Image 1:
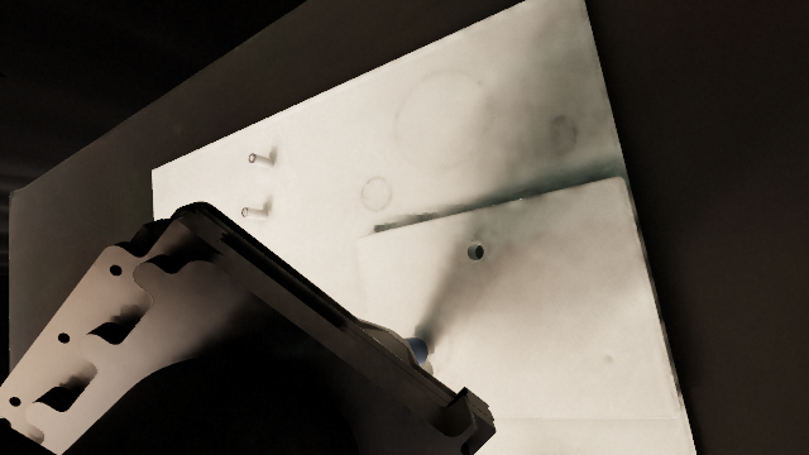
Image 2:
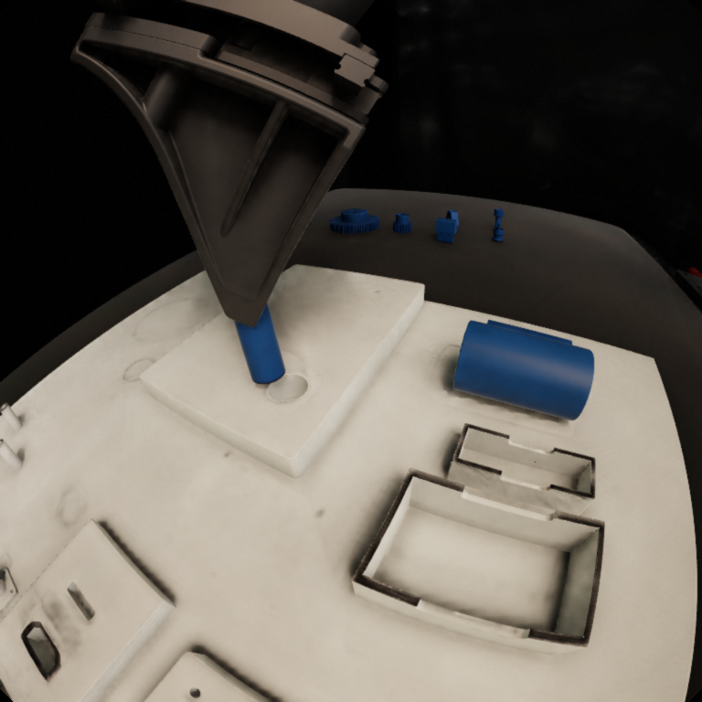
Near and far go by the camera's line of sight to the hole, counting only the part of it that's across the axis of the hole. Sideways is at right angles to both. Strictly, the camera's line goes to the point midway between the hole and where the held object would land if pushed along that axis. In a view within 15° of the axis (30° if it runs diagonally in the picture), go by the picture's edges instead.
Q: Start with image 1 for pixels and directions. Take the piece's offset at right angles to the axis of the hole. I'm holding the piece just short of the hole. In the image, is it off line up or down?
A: up

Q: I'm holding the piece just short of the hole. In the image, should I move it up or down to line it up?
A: down

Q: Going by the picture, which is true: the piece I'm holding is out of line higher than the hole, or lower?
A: higher

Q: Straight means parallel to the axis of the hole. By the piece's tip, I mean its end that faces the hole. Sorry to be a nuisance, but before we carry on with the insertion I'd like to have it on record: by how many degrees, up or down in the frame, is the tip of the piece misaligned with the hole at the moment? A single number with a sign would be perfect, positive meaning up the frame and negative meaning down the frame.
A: -5°

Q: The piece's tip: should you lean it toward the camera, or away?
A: toward

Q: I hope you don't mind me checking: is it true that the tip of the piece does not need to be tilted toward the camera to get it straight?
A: No

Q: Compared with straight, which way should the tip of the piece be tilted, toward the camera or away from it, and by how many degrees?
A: Toward the camera, 7°
